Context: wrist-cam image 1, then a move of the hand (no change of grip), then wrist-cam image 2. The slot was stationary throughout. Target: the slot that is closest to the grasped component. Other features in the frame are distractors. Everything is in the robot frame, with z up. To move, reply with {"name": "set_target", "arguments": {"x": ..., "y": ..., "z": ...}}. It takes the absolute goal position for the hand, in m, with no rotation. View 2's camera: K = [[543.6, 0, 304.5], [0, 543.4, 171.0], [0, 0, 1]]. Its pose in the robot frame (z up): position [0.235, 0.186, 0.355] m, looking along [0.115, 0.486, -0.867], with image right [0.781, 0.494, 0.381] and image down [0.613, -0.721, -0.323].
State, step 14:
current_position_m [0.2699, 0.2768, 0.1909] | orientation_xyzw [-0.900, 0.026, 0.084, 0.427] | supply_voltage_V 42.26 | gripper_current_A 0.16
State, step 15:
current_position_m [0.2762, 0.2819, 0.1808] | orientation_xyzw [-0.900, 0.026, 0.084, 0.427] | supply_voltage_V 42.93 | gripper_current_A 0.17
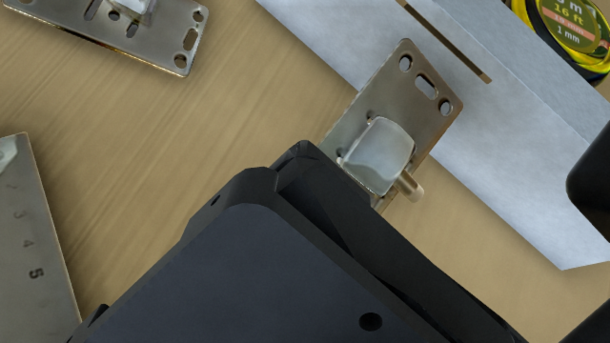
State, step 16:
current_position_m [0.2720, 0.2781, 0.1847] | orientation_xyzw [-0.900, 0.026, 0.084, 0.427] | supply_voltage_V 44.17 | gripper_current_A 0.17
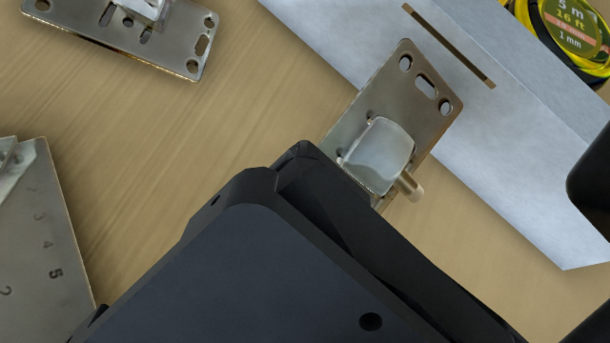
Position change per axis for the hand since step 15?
[-0.0042, -0.0038, 0.0039]
